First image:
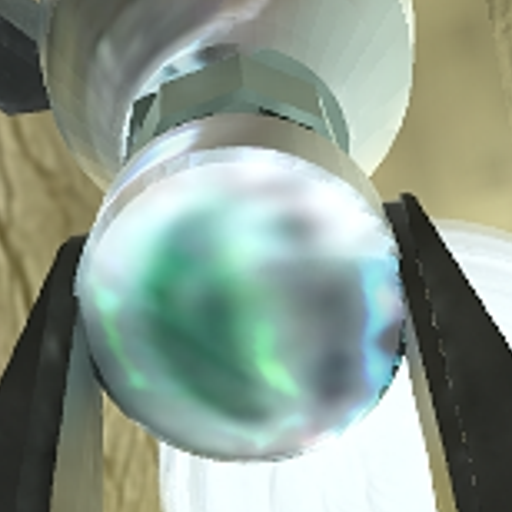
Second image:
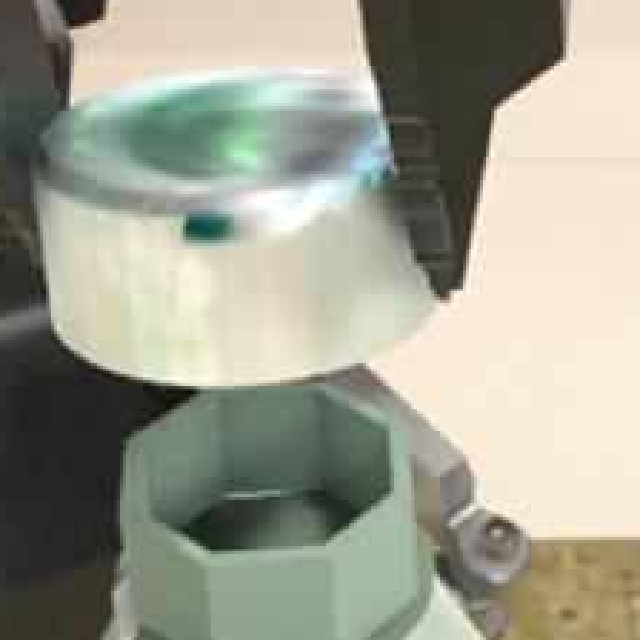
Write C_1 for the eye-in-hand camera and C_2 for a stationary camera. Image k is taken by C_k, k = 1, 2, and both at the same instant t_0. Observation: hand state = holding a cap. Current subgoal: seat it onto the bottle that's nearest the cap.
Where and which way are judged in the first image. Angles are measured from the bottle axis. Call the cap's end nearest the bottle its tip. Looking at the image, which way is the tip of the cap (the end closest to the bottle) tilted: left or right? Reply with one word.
right
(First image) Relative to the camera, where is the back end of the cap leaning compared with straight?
Toward the camera
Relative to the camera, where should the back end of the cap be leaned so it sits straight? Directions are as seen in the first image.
Away from the camera
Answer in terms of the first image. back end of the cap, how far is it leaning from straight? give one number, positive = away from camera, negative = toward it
-8°
